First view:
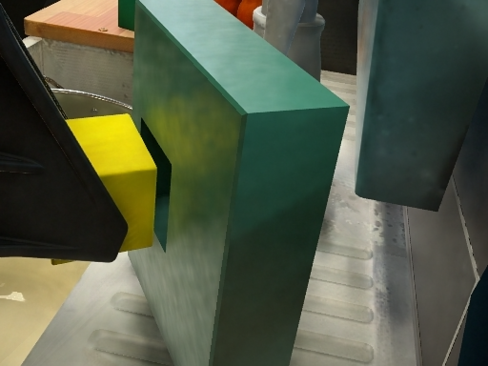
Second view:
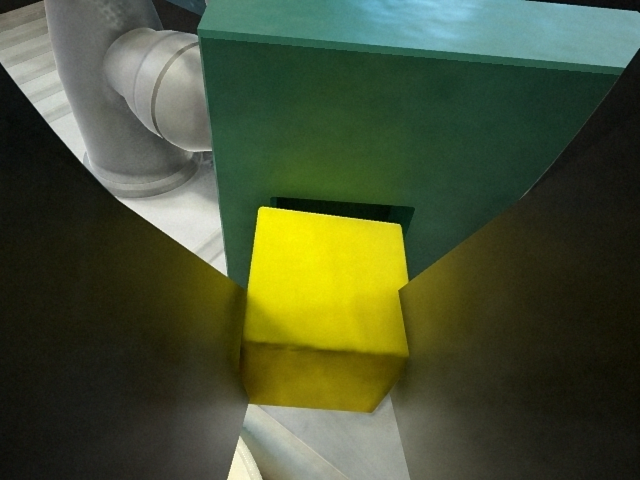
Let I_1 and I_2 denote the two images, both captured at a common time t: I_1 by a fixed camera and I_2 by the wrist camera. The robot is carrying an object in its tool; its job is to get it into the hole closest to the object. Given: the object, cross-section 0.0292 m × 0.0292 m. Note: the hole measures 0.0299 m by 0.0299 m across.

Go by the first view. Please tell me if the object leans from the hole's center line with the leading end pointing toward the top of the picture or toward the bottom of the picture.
up

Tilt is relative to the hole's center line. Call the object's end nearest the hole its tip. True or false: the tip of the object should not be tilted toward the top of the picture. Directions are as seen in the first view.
True

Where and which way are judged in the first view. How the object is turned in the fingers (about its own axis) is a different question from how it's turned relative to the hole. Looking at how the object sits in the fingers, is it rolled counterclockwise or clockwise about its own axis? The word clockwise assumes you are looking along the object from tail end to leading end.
clockwise

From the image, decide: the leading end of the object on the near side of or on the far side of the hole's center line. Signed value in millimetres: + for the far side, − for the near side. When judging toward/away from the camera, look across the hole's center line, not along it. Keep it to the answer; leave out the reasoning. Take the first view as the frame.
3.2

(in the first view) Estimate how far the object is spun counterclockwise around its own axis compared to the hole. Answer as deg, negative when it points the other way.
-5
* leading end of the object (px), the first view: (141, 179)
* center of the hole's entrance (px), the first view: (153, 183)
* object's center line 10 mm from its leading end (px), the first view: (107, 184)
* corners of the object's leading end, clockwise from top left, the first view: (129, 112), (158, 167), (153, 247), (127, 188)
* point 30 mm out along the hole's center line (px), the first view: (47, 196)
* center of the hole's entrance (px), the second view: (335, 248)
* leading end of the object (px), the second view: (319, 256)
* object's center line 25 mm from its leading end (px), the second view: (317, 361)
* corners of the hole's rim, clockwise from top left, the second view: (270, 196), (415, 207), (387, 289), (270, 282)
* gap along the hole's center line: 2.6 mm
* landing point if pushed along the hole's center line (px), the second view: (319, 247)
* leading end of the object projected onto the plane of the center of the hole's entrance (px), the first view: (149, 178)

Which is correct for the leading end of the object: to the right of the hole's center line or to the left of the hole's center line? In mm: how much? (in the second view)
left, 3.6 mm
